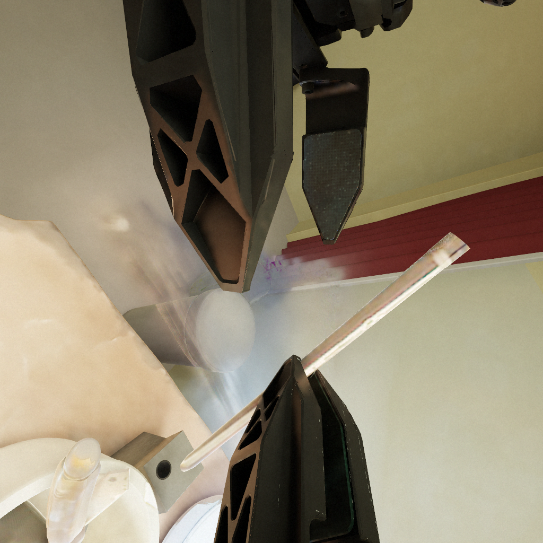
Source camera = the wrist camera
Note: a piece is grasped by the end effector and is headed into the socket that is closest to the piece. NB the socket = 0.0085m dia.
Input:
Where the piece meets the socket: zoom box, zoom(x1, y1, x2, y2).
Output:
zoom(130, 410, 230, 510)
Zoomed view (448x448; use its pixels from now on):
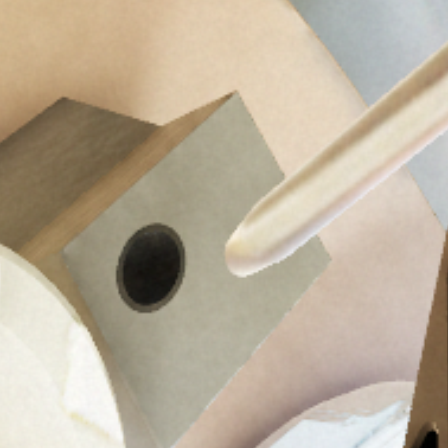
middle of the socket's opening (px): [151, 267]
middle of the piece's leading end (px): [242, 253]
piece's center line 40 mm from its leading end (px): [416, 111]
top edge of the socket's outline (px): [148, 231]
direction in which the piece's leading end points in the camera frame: [-0.61, 0.68, 0.40]
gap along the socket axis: 31.9 mm
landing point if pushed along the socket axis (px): [117, 298]
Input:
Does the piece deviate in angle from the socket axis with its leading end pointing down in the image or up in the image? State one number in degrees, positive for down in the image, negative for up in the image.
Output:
10
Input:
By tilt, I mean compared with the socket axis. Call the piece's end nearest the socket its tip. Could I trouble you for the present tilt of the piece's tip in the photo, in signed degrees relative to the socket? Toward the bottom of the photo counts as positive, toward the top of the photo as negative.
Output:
+10°
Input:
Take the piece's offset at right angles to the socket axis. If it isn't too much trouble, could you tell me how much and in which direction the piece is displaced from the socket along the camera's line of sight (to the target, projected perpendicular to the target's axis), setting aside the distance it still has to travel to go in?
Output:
5.2 mm toward the camera
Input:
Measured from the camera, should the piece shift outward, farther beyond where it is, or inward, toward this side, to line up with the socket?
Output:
Outward
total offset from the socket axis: 5.6 mm
